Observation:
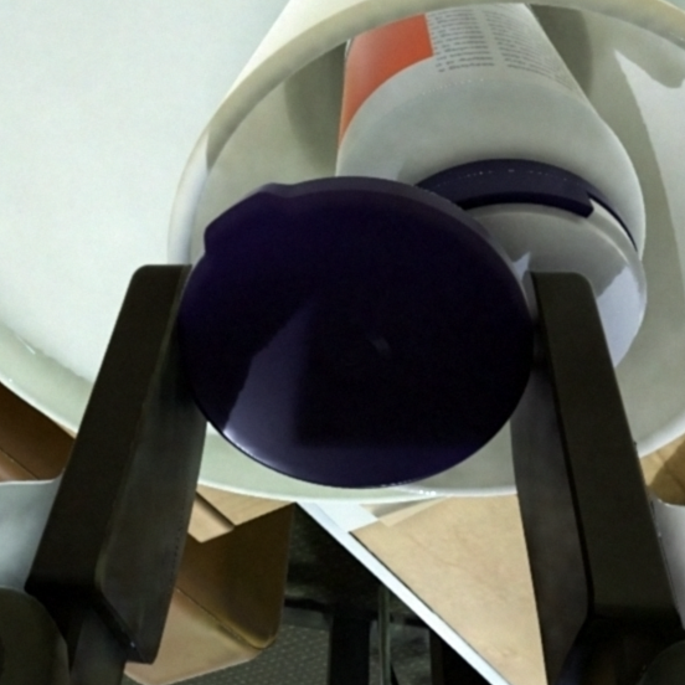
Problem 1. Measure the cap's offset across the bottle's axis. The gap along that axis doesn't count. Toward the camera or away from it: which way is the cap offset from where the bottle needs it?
Toward
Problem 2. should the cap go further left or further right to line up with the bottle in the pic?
further right
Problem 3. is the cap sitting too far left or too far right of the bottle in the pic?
too far left
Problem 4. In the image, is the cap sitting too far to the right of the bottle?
No
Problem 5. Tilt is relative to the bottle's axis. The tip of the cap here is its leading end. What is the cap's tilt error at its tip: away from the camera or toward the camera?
The tip is off by 7° away from the camera.
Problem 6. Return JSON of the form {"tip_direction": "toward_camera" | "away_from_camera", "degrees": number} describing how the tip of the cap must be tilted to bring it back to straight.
{"tip_direction": "toward_camera", "degrees": 7}
